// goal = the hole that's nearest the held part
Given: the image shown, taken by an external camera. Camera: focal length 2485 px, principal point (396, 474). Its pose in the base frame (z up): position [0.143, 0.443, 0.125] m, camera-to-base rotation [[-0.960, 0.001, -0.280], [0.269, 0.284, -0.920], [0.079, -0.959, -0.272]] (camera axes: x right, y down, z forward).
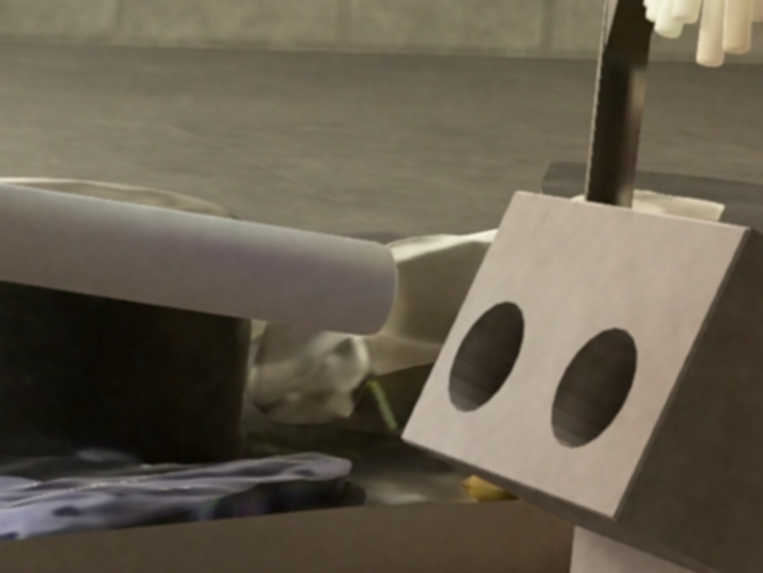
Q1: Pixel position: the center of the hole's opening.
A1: (593, 387)
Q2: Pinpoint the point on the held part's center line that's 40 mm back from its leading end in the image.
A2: (68, 242)
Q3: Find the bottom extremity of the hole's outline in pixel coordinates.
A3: (562, 446)
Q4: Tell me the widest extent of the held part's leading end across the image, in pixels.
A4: 91 px
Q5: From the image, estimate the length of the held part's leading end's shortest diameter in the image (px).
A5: 27 px
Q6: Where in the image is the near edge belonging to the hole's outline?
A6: (624, 404)
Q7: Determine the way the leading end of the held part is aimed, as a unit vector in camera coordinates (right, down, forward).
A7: [0.94, 0.13, 0.30]
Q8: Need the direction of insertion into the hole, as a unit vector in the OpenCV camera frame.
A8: [0.80, 0.38, 0.47]
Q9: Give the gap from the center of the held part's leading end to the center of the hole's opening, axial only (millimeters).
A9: 34.0 mm
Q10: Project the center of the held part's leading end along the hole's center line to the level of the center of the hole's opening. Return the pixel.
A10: (594, 400)
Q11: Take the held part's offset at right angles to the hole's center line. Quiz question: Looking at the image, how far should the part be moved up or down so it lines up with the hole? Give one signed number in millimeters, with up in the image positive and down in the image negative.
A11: +1.4 mm
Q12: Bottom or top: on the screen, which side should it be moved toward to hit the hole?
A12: top
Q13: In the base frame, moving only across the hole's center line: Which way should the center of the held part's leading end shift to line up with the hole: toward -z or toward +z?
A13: +z
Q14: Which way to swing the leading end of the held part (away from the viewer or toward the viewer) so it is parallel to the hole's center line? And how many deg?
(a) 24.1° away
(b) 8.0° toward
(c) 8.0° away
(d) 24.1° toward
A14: c
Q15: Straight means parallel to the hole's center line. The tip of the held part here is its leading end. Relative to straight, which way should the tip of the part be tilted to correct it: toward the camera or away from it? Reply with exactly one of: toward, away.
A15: away
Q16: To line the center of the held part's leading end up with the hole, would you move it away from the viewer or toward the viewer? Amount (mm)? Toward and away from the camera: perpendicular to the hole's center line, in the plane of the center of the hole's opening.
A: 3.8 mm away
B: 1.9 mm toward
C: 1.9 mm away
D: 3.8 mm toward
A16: C
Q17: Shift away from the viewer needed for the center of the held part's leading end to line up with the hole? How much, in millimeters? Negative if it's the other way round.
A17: 1.9
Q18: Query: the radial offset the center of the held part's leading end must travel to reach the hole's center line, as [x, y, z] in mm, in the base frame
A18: [-0.4, -1.9, 1.3]
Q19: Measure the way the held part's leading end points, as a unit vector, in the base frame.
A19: [-0.99, 0.01, -0.13]
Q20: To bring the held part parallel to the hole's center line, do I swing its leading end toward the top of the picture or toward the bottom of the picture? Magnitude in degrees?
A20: Down, 17.9°
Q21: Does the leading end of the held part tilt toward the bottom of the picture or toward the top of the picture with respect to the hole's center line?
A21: Up
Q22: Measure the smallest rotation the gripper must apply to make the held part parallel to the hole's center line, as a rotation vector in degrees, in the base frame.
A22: [-1, -18, 7]
